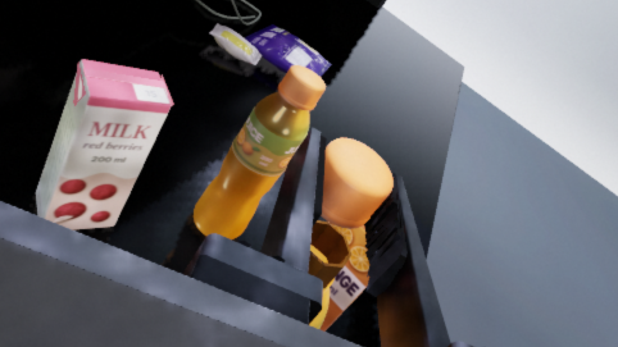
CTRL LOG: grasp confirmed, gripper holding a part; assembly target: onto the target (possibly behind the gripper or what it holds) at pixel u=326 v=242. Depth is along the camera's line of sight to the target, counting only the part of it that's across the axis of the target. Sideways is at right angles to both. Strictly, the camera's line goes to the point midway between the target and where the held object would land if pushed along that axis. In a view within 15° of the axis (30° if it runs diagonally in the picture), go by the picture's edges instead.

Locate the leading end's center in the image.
[337, 196]

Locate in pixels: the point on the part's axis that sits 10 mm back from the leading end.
[350, 179]

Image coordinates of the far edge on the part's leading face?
[351, 179]

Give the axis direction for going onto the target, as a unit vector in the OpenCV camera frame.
[-0.53, 0.74, 0.40]

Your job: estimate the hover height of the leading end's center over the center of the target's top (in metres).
0.026 m

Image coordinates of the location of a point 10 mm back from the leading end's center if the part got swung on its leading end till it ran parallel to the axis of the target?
[350, 179]

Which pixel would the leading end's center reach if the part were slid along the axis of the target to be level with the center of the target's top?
[305, 236]

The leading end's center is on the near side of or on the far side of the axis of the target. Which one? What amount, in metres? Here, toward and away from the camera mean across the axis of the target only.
Near side, 0.006 m

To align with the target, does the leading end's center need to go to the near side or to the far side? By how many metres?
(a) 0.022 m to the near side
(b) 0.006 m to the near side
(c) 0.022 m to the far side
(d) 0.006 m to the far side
d

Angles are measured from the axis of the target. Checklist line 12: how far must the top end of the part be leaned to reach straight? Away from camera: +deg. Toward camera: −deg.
4°

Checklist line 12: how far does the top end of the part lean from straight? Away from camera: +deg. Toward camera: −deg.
-4°
